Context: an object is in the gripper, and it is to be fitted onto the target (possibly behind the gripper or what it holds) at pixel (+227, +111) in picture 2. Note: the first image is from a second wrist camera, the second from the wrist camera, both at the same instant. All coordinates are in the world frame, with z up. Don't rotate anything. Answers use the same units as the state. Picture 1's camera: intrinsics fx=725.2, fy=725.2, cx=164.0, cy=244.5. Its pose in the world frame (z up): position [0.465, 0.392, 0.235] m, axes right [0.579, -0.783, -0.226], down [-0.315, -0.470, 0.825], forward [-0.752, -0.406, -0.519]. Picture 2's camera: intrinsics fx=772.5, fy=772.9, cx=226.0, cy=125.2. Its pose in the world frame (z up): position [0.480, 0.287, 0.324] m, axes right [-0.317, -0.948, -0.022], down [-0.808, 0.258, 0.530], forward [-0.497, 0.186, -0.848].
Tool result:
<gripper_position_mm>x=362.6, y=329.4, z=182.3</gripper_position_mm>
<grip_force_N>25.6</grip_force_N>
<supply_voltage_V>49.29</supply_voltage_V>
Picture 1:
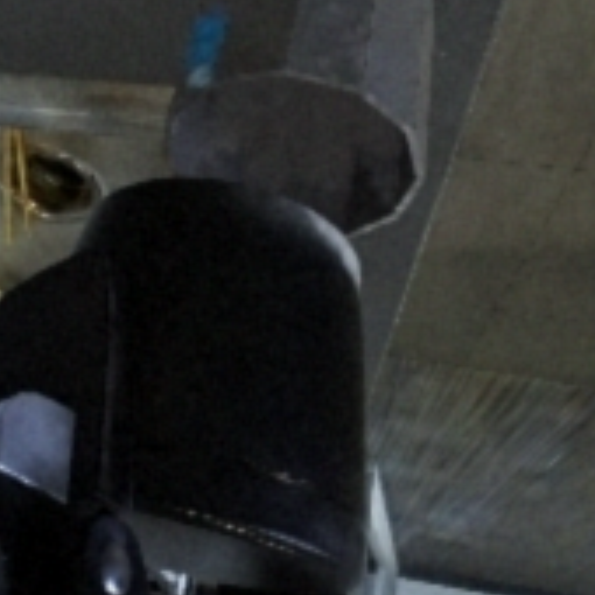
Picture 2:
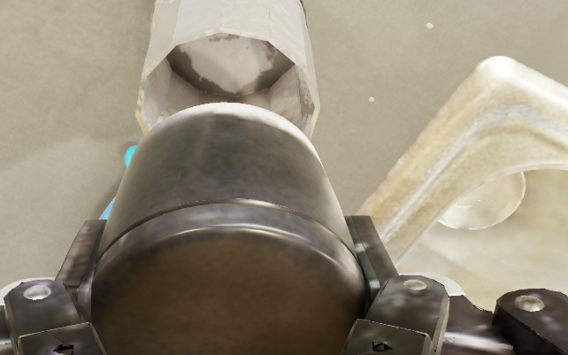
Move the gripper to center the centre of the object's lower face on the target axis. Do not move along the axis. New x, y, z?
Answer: x=373.0, y=325.8, z=182.3
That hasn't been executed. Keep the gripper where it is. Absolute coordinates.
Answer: x=362.6, y=329.4, z=182.3
